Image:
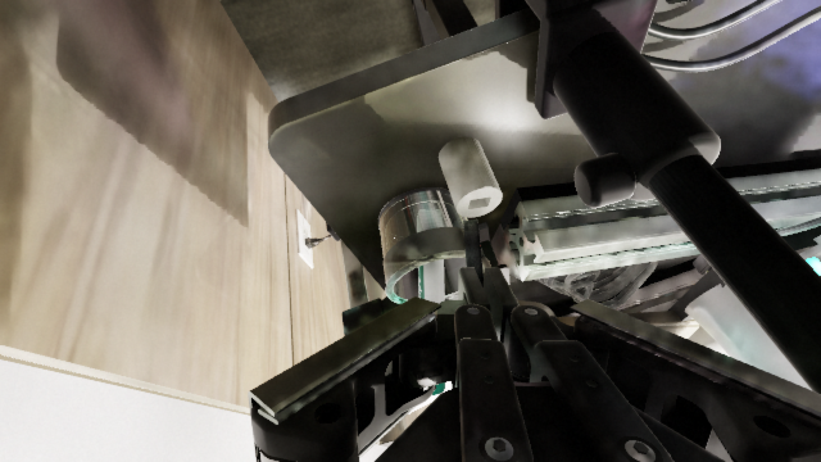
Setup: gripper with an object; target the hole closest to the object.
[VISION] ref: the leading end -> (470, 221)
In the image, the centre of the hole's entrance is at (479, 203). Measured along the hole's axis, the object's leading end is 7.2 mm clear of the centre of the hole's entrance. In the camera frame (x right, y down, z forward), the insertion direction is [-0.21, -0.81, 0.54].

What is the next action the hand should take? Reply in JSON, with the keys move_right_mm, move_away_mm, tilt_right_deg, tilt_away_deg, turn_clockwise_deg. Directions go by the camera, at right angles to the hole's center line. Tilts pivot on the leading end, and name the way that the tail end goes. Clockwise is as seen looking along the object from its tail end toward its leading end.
{"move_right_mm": 7.4, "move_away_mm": -2.3, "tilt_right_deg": 12, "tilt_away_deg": 7, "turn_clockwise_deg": 13}
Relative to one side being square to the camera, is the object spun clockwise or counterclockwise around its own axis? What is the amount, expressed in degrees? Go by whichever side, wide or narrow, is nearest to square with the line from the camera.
Hard to tell from this view: somewhere between 31.0 deg clockwise and 6.0 deg counterclockwise. A closer look or another angle would help.
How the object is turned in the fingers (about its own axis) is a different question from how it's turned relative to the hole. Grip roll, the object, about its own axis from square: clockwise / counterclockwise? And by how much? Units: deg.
Hard to tell from this view: probably between 5.0 deg counterclockwise and 42.0 deg counterclockwise. I'd look again from closer, or from another side.
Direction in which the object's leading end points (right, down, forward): [0.03, -0.81, 0.58]
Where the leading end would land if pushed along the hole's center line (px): (466, 210)
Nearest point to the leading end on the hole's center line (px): (483, 214)
